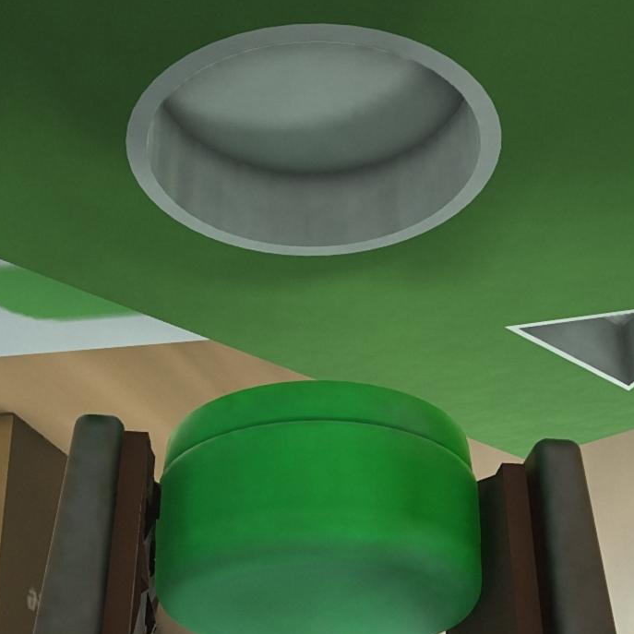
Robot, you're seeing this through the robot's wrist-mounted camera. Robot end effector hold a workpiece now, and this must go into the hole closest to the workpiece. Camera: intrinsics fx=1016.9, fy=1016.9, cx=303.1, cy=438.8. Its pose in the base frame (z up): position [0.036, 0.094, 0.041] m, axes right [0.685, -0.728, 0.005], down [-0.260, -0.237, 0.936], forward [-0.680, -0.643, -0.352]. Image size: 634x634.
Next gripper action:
Swing the workpiece's rear end 8.3 deg away from the camera, pivoting on its leading end. Shift the workpiece 13 mm toward the camera. Then slide it straight in.
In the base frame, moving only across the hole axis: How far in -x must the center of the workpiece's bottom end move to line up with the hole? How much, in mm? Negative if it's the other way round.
-9
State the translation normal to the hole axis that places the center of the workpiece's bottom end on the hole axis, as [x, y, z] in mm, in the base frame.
[9.2, 9.1, 0.0]
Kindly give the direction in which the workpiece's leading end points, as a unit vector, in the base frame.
[-0.10, -0.11, -0.99]
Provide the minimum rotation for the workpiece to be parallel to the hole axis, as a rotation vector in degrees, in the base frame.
[6, -6, 0]
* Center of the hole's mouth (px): (313, 159)
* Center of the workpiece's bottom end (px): (317, 460)
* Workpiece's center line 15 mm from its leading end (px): (318, 608)
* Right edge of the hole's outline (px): (479, 157)
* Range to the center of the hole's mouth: 9.9 cm
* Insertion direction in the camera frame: [-0.01, -0.94, 0.35]
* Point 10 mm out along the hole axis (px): (314, 252)
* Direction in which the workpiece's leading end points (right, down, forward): [0.00, -0.88, 0.48]
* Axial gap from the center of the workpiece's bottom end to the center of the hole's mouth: 25 mm
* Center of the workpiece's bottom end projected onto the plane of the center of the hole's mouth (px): (314, 234)
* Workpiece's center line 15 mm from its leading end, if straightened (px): (319, 615)
